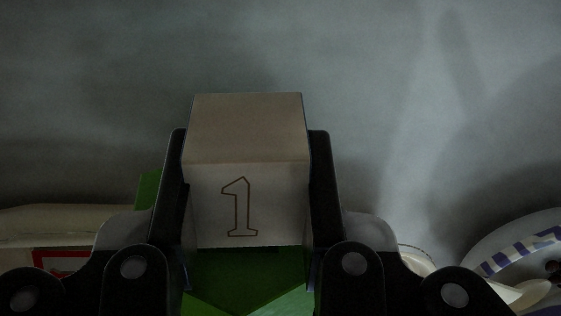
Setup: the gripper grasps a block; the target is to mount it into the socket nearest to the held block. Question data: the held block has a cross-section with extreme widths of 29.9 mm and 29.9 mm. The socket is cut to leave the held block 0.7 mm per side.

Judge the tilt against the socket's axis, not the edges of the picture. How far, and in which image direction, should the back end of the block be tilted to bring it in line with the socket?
7° to the right
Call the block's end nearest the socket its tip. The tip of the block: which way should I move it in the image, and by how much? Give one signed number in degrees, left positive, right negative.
7°
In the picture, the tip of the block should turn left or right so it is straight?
left
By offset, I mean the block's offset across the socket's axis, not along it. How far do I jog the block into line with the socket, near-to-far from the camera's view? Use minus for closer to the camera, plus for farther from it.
+6.5 mm
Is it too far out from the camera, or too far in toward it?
Too far in toward the camera, 6.5 mm.
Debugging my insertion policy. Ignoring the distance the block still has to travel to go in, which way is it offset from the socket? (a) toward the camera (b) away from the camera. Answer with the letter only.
a
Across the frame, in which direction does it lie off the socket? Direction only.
right
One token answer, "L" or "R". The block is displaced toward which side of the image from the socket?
R
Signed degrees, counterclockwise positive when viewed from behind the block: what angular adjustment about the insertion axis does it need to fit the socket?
+3
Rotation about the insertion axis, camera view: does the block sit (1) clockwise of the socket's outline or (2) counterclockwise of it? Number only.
1
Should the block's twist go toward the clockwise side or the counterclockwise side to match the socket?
counterclockwise
